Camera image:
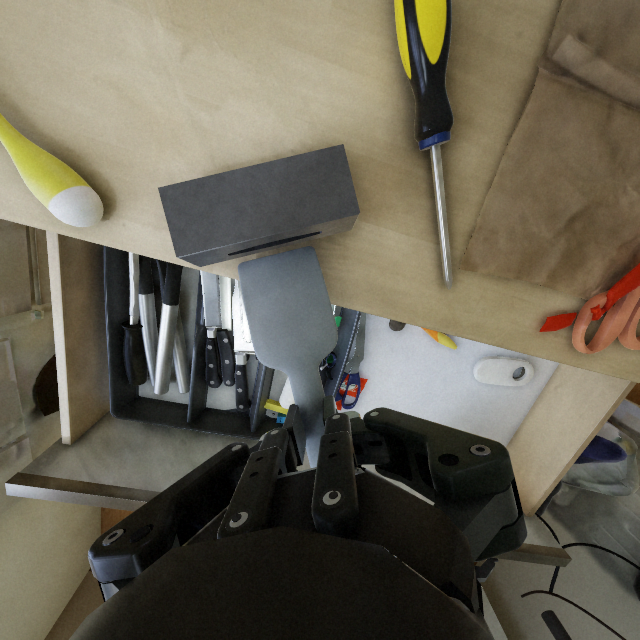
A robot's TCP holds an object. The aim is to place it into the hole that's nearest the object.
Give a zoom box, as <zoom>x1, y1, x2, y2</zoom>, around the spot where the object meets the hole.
<zoom>110, 160, 440, 490</zoom>
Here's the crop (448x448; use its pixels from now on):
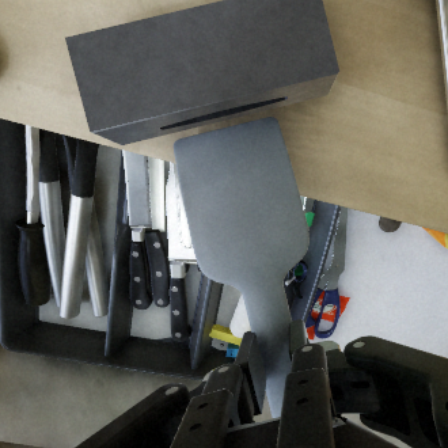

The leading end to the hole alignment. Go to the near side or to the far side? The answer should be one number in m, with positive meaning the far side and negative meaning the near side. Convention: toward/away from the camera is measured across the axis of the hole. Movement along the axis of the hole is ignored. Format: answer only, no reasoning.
-0.014

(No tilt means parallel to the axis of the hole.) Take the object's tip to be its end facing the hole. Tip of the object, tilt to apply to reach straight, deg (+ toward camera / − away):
6°

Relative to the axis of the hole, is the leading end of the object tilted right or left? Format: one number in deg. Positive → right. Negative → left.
0

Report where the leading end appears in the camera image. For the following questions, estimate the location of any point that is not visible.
x=223, y=127

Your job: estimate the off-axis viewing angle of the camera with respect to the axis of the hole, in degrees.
73 deg

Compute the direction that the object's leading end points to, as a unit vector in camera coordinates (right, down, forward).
[-0.25, -0.97, 0.07]

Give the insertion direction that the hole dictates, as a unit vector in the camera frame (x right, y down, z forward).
[-0.24, -0.97, -0.03]

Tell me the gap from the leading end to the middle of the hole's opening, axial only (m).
0.003 m

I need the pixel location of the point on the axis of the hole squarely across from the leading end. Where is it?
x=225, y=118

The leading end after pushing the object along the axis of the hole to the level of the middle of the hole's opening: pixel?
x=222, y=122

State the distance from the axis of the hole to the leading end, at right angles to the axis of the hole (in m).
0.014 m

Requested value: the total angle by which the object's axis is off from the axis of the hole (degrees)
6 deg
